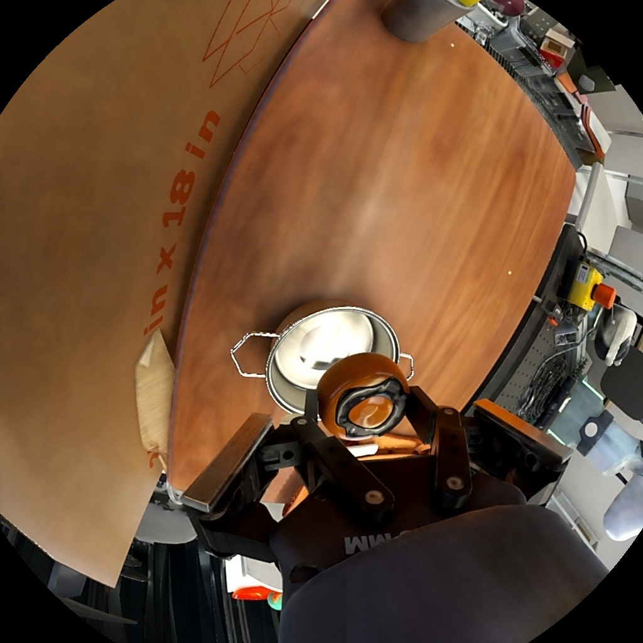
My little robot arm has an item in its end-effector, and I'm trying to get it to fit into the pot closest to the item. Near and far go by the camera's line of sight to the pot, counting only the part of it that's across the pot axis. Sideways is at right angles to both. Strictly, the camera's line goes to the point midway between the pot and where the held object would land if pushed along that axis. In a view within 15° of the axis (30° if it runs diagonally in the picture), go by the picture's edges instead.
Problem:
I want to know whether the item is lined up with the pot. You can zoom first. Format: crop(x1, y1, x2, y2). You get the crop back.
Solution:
crop(230, 210, 490, 470)
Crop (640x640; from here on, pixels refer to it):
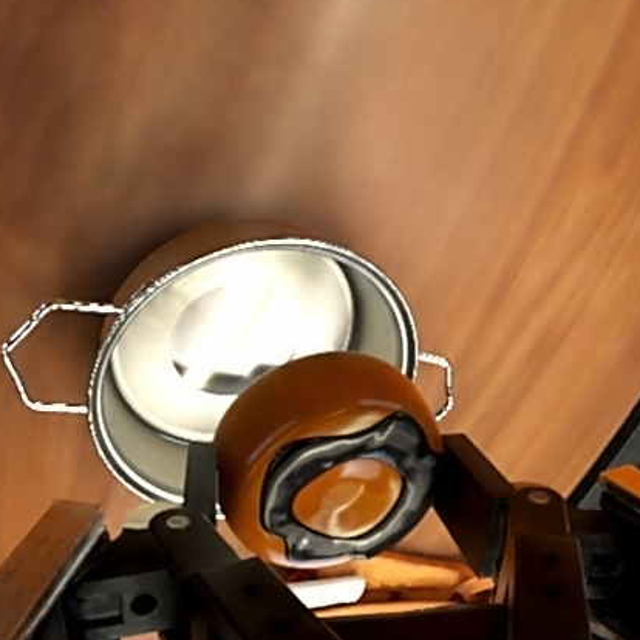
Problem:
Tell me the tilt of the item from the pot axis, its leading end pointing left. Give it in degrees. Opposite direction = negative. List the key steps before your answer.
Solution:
Leading end at [314, 438]
20 mm back along its center line: [337, 485]
If it were straight, that would be at [340, 487]
The difference has a component of 1.6 px left
At about 4.0 px/mm, that's 1.6 / 4.0 = 0.4 mm
Its back end leans asin(0.4 / 20) = 1° that way, so its leading end points right
Answer: -1
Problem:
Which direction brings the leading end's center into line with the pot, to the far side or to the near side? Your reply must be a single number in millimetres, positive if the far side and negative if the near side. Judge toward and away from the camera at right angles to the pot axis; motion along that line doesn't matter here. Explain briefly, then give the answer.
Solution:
Leading end at [314, 438], pot at [262, 399]
Gap along the axis ≈ 15.7 mm
Pushed straight in, it lands at [297, 403]
Its miss has a component of 19.3 px to the far side
Scale that way ≈ 2.57 px/mm
Offset = 19.3 / 2.57 = 7.5 mm
Answer: -7.5
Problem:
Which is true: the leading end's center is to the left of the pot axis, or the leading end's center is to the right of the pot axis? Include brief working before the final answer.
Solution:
Leading end at [314, 438], pot at [262, 399]
Gap along the axis ≈ 15.7 mm
Pushed straight in, it lands at [297, 403]
Its miss has a component of 29.8 px right
Scale that way ≈ 3.47 px/mm
Offset = 29.8 / 3.47 = 8.6 mm
Answer: right
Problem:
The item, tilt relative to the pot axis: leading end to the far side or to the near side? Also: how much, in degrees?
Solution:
far side, 3 deg
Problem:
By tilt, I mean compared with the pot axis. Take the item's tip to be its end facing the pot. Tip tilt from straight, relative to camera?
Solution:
3° away from the camera.
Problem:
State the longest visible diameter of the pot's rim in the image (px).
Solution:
334 px
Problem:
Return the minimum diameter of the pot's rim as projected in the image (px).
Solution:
255 px
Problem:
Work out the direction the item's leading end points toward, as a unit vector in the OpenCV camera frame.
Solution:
[-0.18, -0.40, 0.90]
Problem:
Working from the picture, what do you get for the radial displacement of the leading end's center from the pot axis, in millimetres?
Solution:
11.4 mm
